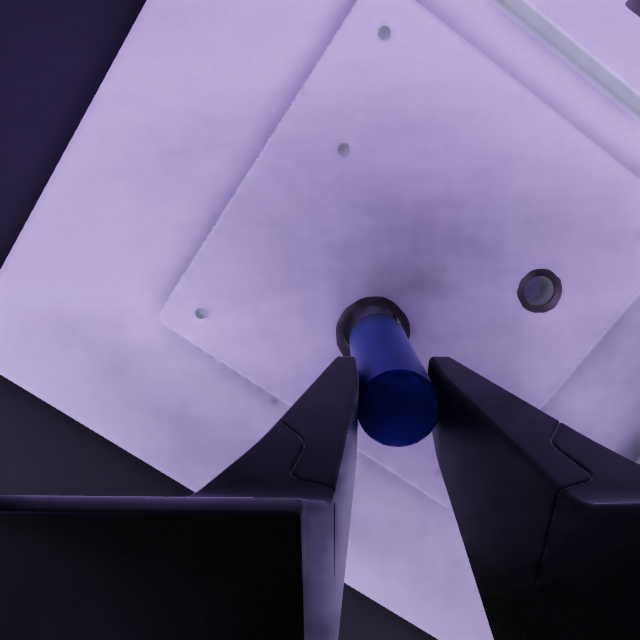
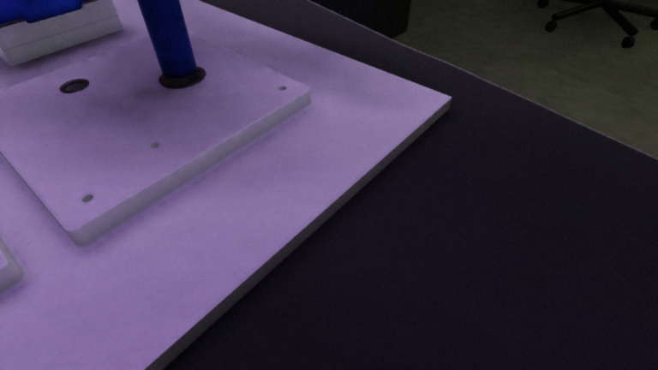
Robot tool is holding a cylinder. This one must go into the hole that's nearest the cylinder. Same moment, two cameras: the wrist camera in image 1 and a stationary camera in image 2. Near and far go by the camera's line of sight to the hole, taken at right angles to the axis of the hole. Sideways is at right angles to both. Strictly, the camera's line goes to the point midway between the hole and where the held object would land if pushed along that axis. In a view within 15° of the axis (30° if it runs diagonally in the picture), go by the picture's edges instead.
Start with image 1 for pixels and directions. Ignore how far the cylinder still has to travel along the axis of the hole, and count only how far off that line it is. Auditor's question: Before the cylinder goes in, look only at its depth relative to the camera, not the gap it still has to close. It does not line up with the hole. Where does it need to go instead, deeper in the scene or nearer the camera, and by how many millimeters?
Nearer the camera, 1.5 mm
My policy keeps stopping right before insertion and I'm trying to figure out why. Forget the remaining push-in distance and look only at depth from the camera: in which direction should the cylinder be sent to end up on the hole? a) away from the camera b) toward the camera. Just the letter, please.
b
